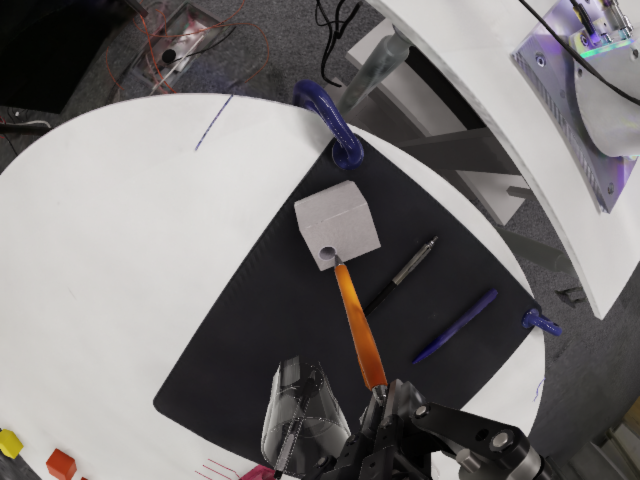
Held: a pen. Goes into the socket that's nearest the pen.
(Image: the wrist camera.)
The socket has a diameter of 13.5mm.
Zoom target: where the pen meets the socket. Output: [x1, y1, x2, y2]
[270, 230, 370, 330]
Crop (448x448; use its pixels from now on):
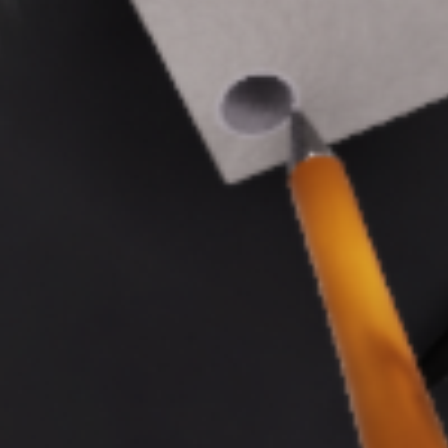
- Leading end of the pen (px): (295, 113)
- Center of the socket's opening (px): (257, 104)
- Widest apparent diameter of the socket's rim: 75 px
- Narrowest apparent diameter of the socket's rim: 57 px
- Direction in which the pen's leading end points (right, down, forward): [-0.16, -0.57, 0.81]
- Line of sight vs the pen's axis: 40 degrees
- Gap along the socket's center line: 0.9 mm
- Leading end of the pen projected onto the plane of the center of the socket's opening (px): (294, 110)
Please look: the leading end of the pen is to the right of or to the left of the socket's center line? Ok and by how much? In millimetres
Right, 6.1 mm
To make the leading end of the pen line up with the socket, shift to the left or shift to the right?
Left
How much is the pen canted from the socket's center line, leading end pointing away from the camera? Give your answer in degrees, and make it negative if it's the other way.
1
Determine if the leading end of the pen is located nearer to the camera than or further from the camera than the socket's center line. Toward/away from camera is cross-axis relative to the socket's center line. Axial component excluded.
Further
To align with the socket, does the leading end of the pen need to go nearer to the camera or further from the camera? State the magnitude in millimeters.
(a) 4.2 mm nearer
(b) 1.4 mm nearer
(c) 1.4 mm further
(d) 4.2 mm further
a
